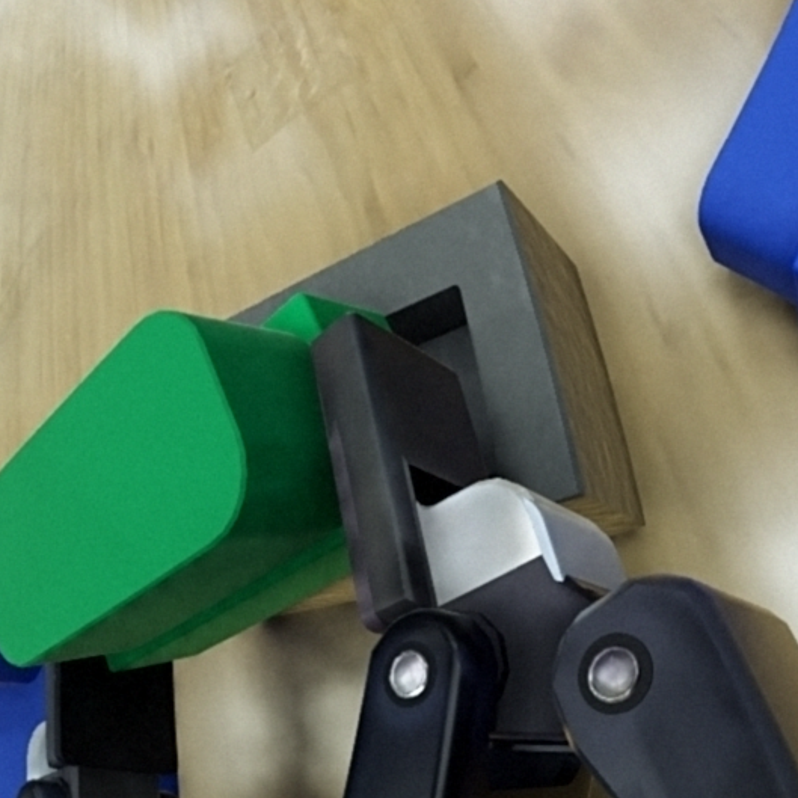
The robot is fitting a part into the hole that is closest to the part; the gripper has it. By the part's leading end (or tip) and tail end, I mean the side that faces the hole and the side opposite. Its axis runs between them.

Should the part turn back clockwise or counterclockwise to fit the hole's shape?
clockwise

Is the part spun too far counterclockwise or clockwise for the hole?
Counterclockwise

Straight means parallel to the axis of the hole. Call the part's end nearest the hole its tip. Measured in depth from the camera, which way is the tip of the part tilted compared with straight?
Away from the camera

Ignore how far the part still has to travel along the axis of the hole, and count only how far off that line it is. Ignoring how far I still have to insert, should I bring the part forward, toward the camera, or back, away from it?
I should bring it back.

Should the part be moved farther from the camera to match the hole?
Yes

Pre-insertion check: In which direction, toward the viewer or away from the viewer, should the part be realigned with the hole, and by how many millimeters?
Away from the viewer, 5.3 mm

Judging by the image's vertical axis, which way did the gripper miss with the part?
Down

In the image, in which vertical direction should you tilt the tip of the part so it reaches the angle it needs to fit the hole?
Down
